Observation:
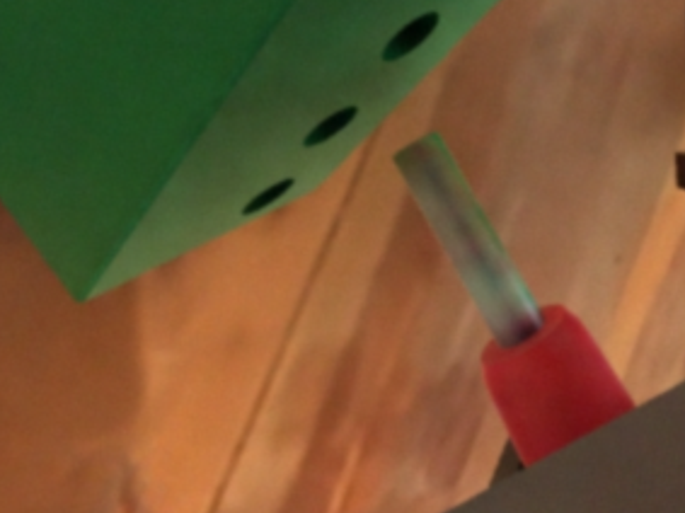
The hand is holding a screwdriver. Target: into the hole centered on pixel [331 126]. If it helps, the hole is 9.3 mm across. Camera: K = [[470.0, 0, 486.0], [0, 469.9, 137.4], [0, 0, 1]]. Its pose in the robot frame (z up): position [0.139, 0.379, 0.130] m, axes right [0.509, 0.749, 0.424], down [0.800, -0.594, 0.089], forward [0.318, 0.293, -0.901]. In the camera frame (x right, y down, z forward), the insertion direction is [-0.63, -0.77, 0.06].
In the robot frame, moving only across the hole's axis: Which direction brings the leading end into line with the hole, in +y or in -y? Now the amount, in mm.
-y, 7.6 mm
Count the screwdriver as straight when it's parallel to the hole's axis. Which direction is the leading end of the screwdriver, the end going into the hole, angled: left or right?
right
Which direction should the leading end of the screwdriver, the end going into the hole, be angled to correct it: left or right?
left
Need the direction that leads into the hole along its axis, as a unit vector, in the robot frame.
[-0.92, 0.00, -0.39]
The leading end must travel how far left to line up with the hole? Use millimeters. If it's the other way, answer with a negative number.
7.7
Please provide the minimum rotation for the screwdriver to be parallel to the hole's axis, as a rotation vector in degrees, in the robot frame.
[-3, -2, 8]
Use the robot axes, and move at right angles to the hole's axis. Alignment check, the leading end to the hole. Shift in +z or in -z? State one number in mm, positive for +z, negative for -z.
-1.3
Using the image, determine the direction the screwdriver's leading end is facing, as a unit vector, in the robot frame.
[-0.93, 0.15, -0.35]
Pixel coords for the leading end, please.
(414, 144)
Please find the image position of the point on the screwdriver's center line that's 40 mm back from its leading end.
(554, 388)
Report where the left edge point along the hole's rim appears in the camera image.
(304, 146)
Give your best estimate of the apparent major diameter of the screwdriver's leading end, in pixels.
54 px
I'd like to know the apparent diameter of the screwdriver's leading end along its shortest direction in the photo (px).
7 px
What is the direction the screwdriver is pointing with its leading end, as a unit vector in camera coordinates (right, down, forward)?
[-0.50, -0.86, 0.06]
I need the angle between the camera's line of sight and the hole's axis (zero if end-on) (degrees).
74 deg
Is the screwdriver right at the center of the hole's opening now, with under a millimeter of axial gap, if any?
No
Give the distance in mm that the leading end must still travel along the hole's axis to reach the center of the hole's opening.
9.7 mm
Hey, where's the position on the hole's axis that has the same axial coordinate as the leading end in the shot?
(372, 178)
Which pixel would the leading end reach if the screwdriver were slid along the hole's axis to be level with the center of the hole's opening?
(373, 94)
